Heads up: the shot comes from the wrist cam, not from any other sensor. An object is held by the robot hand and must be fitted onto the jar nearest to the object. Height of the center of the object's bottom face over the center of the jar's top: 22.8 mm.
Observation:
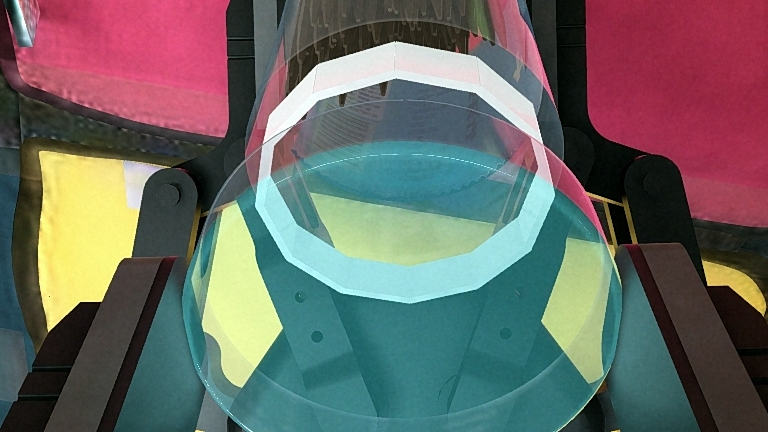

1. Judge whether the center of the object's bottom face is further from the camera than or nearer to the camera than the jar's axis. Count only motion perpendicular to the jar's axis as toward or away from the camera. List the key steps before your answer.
Leading end at (401, 280), jar at (403, 201)
Gap along the axis ≈ 22.8 mm
Pushed straight on, it lands at (401, 178)
Its miss has a component of 22.9 px nearer to the camera
Scale that way ≈ 4.9 px/mm
Offset = 22.9 / 4.9 = 4.7 mm
Answer: Nearer
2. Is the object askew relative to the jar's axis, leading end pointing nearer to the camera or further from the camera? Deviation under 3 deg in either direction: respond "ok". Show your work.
Leading end at (401, 280)
10 mm back along its center line: (401, 330)
If it were straight, that would be at (400, 336)
The difference has a component of 6.4 px nearer to the camera
At about 5.28 px/mm, that's 6.4 / 5.28 = 1.2 mm
Its back end leans asin(1.2 / 10) = 7° that way, so its leading end points further from the camera
Answer: Further
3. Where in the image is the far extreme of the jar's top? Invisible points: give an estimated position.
(402, 304)
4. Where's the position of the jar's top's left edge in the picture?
(255, 200)
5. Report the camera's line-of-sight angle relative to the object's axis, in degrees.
38 deg
